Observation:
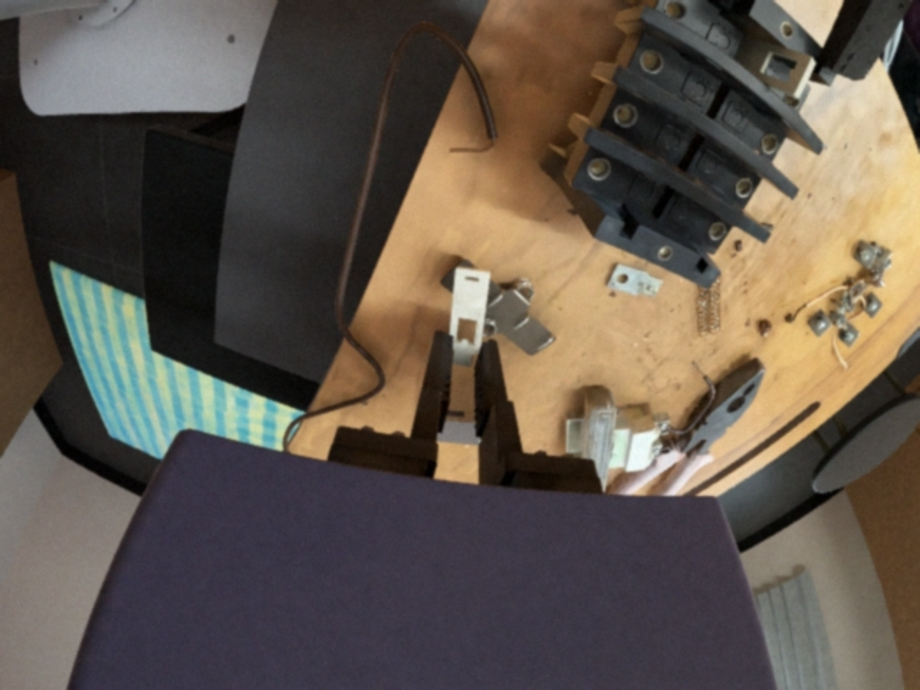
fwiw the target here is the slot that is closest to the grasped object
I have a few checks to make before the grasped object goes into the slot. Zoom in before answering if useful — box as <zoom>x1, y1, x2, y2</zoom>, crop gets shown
<zoom>340, 250, 550, 460</zoom>
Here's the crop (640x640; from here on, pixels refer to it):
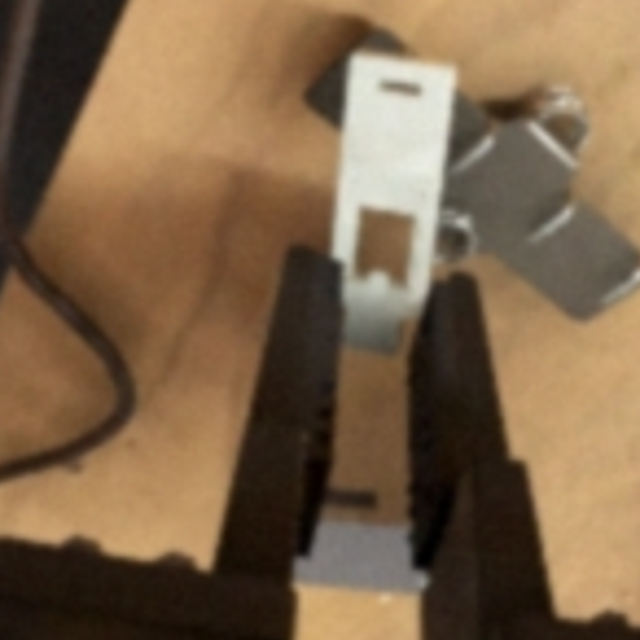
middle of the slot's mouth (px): (329, 496)
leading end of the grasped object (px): (371, 348)
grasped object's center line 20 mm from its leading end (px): (386, 207)
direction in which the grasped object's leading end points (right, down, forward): [-0.09, 0.88, 0.46]
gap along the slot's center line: 20 mm
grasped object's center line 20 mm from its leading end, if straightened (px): (389, 229)
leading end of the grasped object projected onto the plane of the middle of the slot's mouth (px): (355, 447)
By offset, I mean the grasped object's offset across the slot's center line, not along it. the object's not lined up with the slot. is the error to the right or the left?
to the right
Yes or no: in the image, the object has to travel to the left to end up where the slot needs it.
Yes
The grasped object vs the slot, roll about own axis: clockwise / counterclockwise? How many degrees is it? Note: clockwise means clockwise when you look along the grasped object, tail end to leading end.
12.1° clockwise
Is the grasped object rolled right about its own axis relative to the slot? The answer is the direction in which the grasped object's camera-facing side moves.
no
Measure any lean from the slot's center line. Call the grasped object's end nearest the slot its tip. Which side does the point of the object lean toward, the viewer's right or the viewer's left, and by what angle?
The viewer's right, 2.1°
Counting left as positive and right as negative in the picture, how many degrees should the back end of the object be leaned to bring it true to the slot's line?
-2.1°
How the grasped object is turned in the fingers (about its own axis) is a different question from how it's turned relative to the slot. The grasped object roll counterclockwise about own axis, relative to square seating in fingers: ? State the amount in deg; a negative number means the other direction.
-13.2
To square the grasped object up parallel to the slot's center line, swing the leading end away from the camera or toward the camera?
away
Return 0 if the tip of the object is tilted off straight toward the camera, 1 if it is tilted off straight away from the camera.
0
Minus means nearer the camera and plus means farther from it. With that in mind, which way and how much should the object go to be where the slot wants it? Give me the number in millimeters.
-10 mm
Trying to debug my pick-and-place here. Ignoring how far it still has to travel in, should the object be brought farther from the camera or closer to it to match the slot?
Closer
